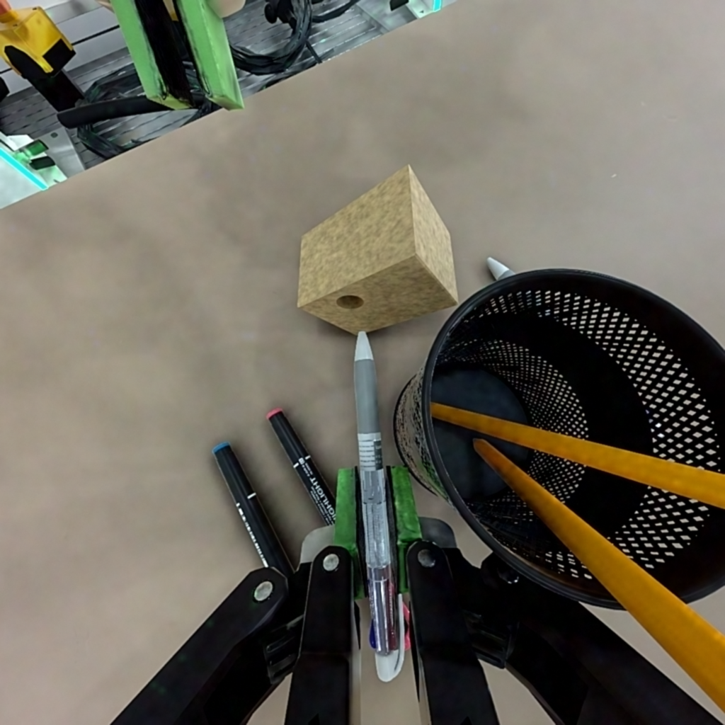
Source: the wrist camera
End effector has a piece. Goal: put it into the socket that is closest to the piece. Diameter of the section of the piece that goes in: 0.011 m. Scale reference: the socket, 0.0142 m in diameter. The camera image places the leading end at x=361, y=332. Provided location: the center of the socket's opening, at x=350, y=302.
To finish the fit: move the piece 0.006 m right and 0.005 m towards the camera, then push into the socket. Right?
Not yet. That move goes the wrong way. Tilt the piece's tail end 3° left and 4° towards the camera, pivoting on its leading end. Move the piece 0.006 m left and 0.005 m towards the camera. Then push it straight in.

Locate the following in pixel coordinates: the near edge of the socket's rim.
x=349, y=295

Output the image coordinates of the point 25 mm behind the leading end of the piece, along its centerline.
x=365, y=380

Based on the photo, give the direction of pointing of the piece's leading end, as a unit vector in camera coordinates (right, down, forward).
[-0.06, -0.97, 0.22]

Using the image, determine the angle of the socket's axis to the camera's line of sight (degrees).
61

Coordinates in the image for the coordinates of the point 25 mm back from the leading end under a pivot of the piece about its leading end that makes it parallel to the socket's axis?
x=362, y=379

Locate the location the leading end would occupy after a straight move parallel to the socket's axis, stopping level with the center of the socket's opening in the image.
x=361, y=307
